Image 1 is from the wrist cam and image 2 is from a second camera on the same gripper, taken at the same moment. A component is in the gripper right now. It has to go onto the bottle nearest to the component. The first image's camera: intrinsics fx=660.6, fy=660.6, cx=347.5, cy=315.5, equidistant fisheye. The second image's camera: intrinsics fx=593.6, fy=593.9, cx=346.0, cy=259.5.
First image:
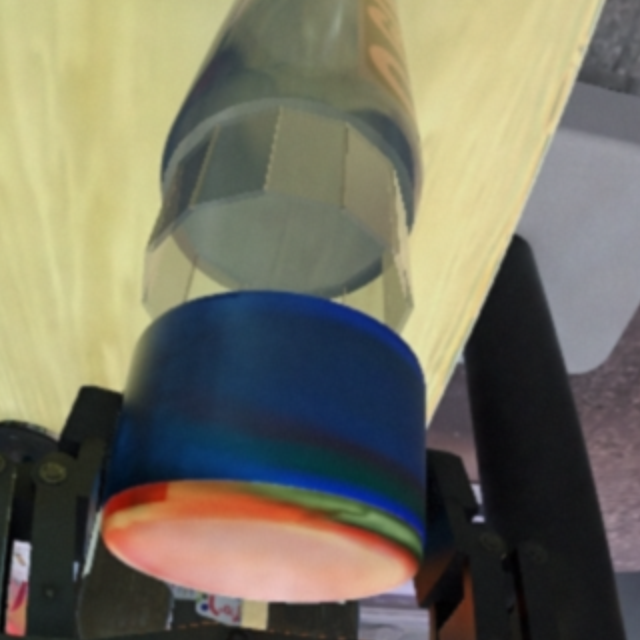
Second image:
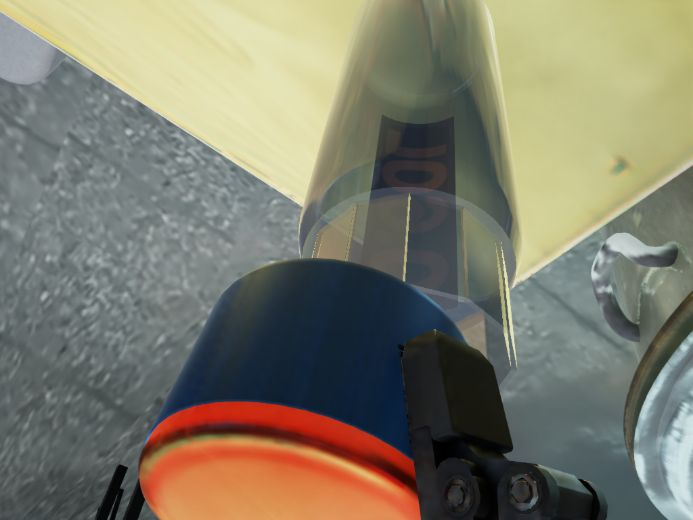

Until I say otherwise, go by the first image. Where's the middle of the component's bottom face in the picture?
(277, 383)
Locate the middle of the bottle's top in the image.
(274, 305)
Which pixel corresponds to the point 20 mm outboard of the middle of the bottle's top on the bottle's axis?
(265, 381)
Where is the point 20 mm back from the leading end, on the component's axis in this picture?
(268, 468)
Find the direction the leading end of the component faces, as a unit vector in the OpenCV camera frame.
[0.03, -0.79, 0.61]
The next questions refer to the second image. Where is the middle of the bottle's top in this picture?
(400, 361)
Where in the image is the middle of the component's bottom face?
(338, 361)
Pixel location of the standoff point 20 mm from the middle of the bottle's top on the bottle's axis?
(395, 433)
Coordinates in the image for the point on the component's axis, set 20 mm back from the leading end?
(317, 433)
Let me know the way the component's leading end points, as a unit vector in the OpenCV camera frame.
[0.22, -0.62, 0.75]
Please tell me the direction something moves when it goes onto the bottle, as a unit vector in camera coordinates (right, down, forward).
[0.12, -0.69, 0.71]
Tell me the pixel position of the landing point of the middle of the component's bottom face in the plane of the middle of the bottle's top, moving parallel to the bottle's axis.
(342, 337)
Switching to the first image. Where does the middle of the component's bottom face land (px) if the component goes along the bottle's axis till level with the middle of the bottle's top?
(280, 357)
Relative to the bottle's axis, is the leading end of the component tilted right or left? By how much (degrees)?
0°
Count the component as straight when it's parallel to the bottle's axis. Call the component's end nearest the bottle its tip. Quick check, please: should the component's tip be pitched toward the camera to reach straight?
No
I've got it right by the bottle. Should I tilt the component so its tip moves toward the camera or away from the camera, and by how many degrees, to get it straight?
Tip away from the camera, 7°
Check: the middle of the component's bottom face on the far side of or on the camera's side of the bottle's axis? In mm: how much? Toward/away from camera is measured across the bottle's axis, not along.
16 mm to the far side
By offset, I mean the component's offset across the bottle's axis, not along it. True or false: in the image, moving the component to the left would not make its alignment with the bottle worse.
True
